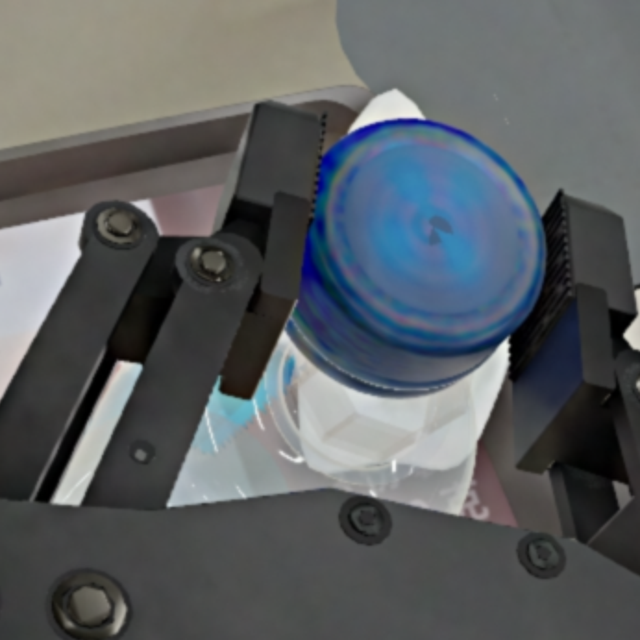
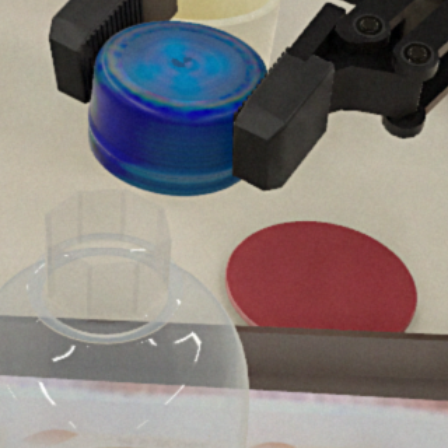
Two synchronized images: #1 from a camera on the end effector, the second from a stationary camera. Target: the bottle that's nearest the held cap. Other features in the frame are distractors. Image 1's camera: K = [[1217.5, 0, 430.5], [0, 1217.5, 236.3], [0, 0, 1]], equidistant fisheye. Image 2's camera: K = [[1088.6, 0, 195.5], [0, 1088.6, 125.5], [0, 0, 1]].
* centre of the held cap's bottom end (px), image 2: x=173, y=141
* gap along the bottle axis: 25 mm

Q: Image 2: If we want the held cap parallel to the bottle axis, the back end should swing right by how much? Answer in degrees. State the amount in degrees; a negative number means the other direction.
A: -3

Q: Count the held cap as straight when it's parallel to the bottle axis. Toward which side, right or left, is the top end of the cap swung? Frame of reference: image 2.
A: right
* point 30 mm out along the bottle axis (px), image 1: x=492, y=286
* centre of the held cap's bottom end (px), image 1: x=385, y=283

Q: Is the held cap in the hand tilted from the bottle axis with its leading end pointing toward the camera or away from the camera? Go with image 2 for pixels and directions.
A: away
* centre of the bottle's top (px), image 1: x=400, y=356
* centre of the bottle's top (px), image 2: x=107, y=227
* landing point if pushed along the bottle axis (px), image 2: x=166, y=247
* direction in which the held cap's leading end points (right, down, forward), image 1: [-0.36, 0.42, 0.84]
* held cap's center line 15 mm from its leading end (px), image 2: x=182, y=73
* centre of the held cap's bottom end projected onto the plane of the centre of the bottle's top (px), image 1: x=318, y=344
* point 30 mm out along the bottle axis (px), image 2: x=110, y=100
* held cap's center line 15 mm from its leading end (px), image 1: x=427, y=234

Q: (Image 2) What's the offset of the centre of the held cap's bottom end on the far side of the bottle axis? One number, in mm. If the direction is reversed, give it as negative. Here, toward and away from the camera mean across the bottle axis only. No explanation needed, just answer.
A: -5

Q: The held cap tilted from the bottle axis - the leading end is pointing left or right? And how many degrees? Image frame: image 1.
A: right, 4°

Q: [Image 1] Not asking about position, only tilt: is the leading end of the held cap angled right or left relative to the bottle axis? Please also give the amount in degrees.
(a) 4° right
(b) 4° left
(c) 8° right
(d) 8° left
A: a

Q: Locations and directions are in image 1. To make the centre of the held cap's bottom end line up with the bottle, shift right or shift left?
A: right

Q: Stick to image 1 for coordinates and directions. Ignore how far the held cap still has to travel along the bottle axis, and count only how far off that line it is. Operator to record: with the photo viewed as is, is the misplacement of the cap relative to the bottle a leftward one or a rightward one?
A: Leftward
